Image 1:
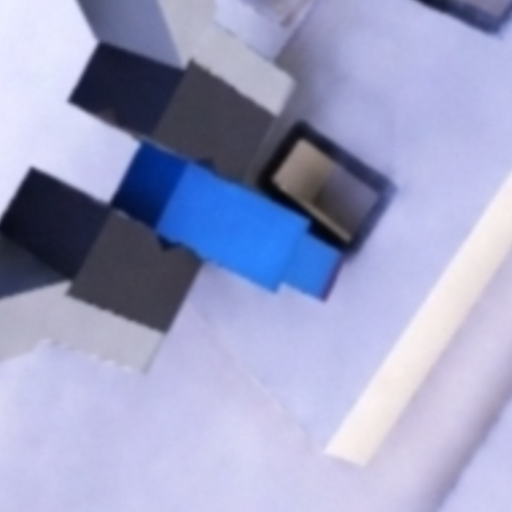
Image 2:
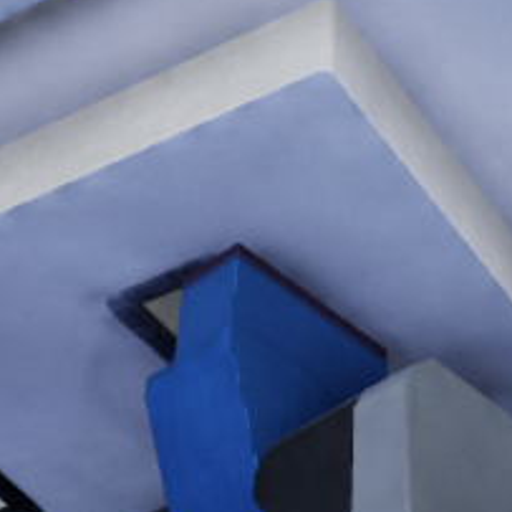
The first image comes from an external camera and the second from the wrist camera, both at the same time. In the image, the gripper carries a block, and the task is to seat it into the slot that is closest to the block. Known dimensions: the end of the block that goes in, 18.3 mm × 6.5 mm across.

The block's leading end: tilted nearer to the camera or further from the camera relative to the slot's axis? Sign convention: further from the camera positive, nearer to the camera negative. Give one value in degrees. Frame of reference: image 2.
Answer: 1
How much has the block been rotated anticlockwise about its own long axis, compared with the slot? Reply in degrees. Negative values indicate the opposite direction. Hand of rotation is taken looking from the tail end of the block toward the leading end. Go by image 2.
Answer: 11
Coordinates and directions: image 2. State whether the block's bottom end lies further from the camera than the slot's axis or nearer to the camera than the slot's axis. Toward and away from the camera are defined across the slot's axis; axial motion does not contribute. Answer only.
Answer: nearer
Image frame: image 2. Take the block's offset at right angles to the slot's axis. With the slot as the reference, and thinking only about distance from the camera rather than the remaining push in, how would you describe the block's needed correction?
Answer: Further from the camera
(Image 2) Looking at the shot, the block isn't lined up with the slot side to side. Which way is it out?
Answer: Right
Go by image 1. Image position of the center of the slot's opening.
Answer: [321, 186]
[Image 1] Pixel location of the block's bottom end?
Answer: [288, 255]
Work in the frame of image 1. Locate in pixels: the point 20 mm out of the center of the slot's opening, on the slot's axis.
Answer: [229, 127]
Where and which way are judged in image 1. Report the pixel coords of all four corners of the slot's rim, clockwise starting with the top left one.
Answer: [298, 134], [380, 194], [347, 243], [268, 178]
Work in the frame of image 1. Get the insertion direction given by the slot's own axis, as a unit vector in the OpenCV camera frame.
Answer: [0.58, 0.47, 0.66]
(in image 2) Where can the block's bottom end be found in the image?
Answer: [287, 315]
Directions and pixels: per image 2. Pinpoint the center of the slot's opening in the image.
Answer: [234, 353]
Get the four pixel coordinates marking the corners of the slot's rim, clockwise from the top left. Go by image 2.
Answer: [136, 306], [209, 276], [327, 398], [257, 424]
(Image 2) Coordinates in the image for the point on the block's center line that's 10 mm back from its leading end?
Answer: [283, 412]
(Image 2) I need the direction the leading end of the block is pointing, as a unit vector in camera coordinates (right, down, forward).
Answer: [-0.01, -0.63, 0.78]
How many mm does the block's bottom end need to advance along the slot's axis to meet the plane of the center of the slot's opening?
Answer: 4 mm
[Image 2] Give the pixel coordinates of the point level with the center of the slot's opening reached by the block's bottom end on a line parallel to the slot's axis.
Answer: [289, 279]
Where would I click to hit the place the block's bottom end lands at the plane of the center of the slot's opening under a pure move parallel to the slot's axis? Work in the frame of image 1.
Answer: [306, 265]
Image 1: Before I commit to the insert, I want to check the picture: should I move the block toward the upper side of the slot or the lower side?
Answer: Move it toward the upper side in the picture.
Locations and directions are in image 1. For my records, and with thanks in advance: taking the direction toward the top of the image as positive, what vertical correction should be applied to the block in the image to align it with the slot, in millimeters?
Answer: +10 mm
